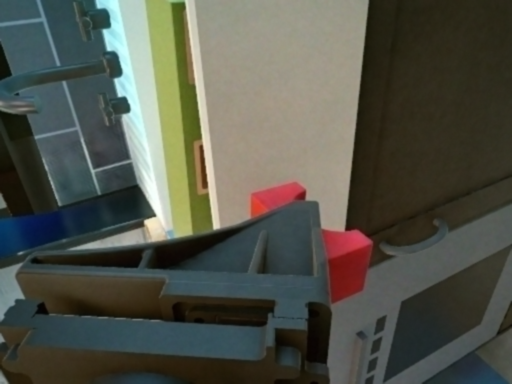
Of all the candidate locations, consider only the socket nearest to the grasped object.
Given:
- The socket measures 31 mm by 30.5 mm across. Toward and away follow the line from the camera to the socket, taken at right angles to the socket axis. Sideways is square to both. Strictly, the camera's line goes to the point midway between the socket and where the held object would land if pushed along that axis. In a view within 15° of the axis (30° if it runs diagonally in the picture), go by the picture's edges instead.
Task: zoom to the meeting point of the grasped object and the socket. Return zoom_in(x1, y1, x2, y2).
zoom_in(130, 90, 370, 330)
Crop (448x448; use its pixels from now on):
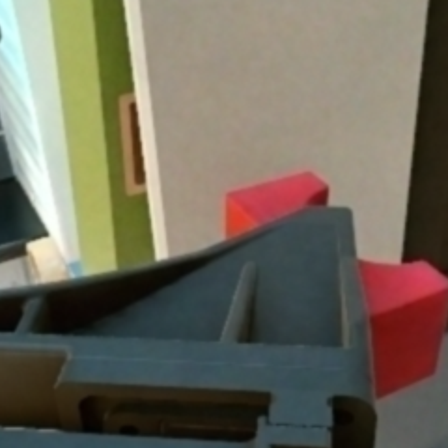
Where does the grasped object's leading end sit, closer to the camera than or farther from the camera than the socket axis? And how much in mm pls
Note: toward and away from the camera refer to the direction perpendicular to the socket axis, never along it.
6.7 mm farther
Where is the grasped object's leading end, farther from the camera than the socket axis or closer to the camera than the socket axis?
Farther
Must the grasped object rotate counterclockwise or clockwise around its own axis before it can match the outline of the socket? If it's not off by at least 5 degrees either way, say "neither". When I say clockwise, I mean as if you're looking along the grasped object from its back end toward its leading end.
neither
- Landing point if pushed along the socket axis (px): (188, 144)
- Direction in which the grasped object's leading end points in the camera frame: [-0.47, -0.46, 0.75]
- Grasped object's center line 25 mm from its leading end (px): (313, 269)
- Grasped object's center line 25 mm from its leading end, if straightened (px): (313, 269)
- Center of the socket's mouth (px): (174, 136)
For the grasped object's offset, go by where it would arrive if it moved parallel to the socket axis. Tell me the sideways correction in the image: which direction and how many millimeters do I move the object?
Left, 1.2 mm
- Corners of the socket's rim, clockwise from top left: (129, 103), (214, 85), (214, 165), (135, 185)
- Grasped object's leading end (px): (266, 222)
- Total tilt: 0 degrees
